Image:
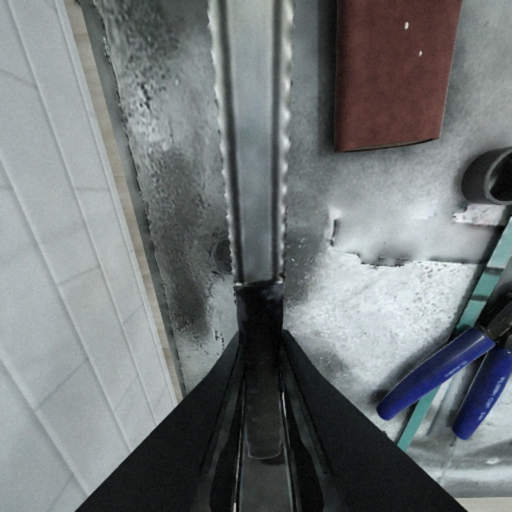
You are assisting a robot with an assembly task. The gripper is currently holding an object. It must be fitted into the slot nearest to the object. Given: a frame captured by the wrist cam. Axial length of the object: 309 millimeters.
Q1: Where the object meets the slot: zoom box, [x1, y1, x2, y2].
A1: [190, 362, 340, 512]
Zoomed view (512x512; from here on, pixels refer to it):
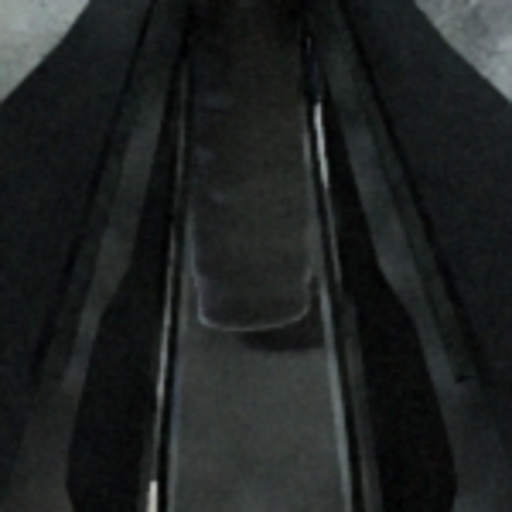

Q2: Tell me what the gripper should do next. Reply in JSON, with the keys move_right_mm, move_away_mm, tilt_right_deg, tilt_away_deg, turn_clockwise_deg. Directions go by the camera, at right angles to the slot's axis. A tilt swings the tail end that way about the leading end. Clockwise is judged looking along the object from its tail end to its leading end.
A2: {"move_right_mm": 8.0, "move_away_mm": 7.9, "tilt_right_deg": 0, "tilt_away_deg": 6, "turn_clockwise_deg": 0}

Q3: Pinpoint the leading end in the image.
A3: (253, 313)

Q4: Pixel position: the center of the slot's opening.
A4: (295, 312)

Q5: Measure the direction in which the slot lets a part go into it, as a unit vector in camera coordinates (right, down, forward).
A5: [0.01, 0.95, 0.32]

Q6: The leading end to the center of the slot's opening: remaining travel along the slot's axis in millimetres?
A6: 14.8 mm

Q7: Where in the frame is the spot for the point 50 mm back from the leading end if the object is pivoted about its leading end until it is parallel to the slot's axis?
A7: (253, 123)

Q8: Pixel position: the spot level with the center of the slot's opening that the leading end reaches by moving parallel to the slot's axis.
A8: (253, 360)

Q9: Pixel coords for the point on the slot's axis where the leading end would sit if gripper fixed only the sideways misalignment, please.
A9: (296, 265)
